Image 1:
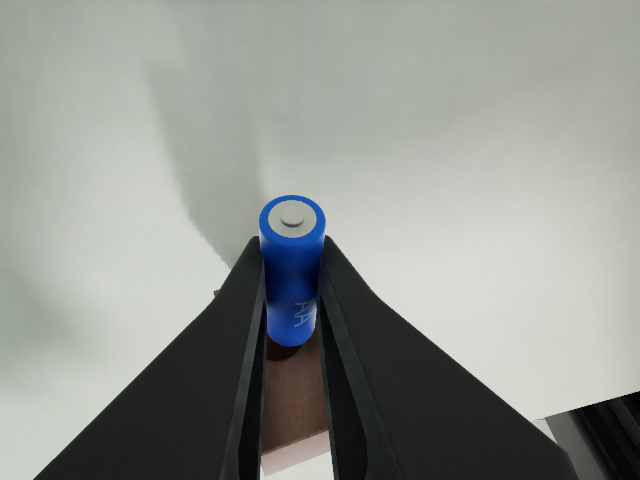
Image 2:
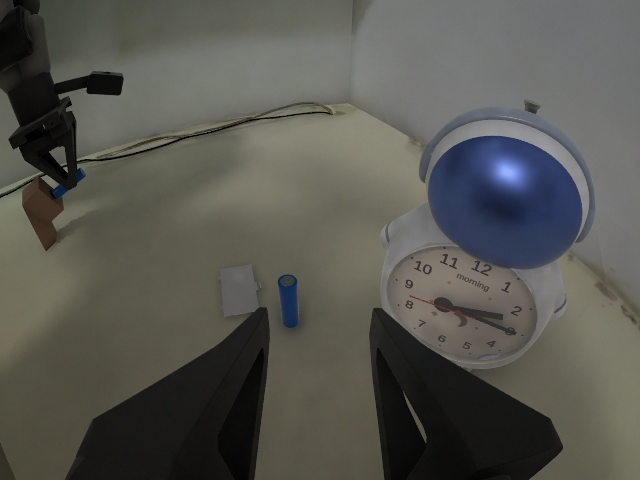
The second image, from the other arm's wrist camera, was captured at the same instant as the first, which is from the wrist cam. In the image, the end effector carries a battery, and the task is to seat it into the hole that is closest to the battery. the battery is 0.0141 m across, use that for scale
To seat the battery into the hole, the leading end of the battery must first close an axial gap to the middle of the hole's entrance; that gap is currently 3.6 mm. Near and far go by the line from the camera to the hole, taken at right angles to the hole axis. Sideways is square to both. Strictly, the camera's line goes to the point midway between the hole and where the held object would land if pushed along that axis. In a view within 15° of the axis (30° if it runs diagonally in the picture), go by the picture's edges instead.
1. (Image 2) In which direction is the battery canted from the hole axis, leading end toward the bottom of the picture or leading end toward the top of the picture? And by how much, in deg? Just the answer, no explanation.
Up, 2 degrees
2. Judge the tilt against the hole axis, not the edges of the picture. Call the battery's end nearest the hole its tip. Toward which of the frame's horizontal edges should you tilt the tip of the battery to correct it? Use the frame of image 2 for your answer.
Toward the bottom edge
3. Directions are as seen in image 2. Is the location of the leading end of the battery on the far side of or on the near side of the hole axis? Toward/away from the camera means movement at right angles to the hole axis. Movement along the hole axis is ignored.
Near side
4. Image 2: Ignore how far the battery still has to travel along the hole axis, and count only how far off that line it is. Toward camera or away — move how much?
3 mm away from the camera.
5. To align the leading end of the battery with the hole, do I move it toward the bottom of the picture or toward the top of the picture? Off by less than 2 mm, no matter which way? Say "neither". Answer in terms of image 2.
Up
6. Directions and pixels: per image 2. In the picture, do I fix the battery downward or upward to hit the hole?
Fix it upward in the picture.
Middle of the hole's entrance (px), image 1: (277, 336)
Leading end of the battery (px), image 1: (290, 325)
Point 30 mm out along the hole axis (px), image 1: (275, 286)
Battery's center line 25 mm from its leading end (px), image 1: (291, 279)
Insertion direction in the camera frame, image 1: [-0.06, 0.57, 0.82]
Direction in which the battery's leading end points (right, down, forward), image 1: [-0.06, 0.59, 0.80]
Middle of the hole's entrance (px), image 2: (53, 194)
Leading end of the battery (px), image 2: (55, 194)
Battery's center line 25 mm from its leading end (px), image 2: (69, 183)
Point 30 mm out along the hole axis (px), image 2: (68, 179)
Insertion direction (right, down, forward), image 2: [-0.79, 0.58, -0.19]
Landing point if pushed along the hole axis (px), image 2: (53, 196)
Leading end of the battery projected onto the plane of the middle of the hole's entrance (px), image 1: (290, 330)
